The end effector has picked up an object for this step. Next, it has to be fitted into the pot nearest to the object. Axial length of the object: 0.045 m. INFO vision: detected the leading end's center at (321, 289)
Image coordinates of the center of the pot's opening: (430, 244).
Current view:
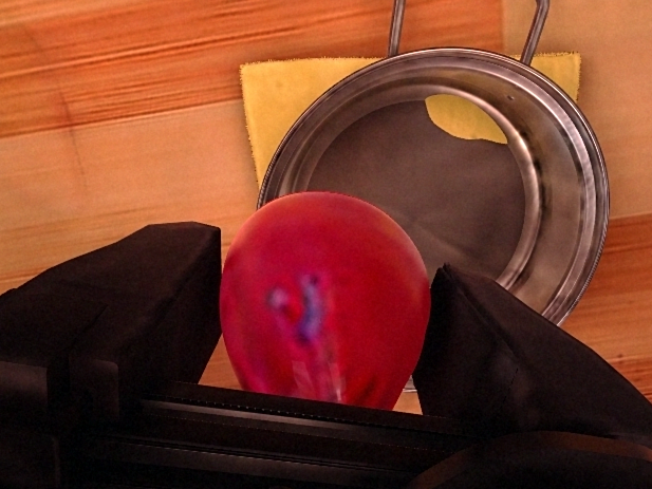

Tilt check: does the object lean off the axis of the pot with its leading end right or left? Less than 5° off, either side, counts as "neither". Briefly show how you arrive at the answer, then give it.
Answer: Leading end at (321, 289)
30 mm back along its center line: (324, 355)
If it were straight, that would be at (314, 356)
The difference has a component of 10.1 px right
At about 6.2 px/mm, that's 10.1 / 6.2 = 1.6 mm
Its tail end leans asin(1.6 / 30) = 3° that way, so its leading end points left
Final answer: neither
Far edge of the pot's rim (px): (464, 383)
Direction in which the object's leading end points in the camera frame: [-0.06, -0.38, 0.92]
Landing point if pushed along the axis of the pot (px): (325, 246)
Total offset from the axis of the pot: 30.1 mm
